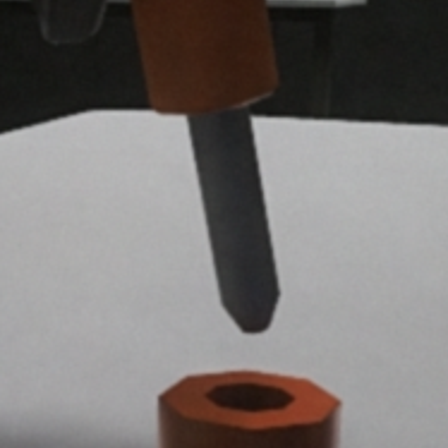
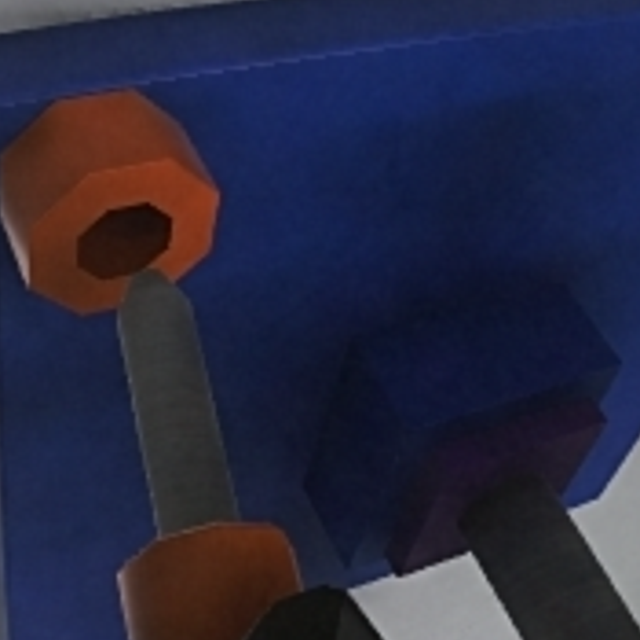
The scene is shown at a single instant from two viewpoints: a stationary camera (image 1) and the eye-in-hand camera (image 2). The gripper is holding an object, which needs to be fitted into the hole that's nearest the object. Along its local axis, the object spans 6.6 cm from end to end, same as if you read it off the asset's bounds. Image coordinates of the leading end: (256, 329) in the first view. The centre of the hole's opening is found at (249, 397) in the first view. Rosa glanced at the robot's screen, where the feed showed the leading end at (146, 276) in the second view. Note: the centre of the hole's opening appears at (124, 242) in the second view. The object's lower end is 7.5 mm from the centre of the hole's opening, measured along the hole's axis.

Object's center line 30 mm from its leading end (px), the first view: (211, 78)
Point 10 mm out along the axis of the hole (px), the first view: (253, 315)
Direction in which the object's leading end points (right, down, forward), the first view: [0.20, 0.92, 0.35]
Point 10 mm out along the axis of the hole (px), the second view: (159, 314)
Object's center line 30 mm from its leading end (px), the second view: (210, 578)
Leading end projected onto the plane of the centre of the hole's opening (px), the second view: (120, 223)
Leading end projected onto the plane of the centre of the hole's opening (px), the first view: (253, 389)

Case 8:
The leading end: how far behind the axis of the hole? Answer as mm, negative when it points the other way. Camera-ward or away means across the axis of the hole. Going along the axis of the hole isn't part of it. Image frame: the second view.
-2.9

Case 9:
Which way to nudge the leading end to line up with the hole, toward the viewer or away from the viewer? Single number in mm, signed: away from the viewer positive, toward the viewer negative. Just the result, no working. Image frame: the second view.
2.9

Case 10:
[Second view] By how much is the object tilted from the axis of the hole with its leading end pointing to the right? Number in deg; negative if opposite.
12

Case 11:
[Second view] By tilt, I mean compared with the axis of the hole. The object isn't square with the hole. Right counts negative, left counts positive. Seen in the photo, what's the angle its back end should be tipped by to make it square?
-12°

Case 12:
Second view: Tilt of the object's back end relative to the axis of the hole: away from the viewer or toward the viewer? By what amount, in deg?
Away, 5°

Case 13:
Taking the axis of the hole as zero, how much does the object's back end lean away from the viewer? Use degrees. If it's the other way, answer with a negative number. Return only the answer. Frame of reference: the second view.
5

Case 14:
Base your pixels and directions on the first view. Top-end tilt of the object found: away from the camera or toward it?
The top end is tilted 6° toward the camera.

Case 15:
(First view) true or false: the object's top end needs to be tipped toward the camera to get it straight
false
